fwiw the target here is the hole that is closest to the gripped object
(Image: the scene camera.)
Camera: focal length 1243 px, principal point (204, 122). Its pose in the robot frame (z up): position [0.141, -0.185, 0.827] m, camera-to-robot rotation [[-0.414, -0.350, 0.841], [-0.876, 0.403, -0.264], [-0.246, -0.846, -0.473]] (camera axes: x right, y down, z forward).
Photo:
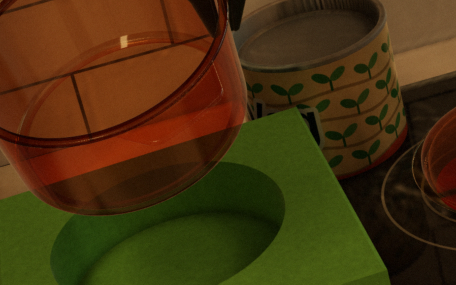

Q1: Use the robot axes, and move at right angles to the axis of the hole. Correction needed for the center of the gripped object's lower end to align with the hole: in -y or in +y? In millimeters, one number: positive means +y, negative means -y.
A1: -0.4

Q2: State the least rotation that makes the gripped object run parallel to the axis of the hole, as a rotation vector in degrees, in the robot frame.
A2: [9, 14, 0]

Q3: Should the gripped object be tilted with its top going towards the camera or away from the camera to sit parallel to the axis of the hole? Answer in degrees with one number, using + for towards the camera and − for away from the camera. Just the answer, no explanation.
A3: -16

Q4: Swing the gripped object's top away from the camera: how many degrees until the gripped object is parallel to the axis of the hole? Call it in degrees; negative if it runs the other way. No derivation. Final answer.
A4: 16

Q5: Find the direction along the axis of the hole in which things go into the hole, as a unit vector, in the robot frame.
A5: [0.00, 0.00, -1.00]

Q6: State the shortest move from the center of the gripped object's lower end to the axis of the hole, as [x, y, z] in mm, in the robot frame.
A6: [-0.3, -0.4, 0.0]

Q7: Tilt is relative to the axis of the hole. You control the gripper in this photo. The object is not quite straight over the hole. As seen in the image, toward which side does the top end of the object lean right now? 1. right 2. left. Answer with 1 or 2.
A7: 2

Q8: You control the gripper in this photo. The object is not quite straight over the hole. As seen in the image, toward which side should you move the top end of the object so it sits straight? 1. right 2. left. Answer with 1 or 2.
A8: 1
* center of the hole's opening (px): (166, 228)
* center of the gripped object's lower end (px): (130, 122)
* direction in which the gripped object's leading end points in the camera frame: [0.27, 0.67, 0.70]
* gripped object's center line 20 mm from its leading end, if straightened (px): (113, 69)
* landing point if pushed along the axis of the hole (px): (165, 228)
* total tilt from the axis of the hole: 17 degrees
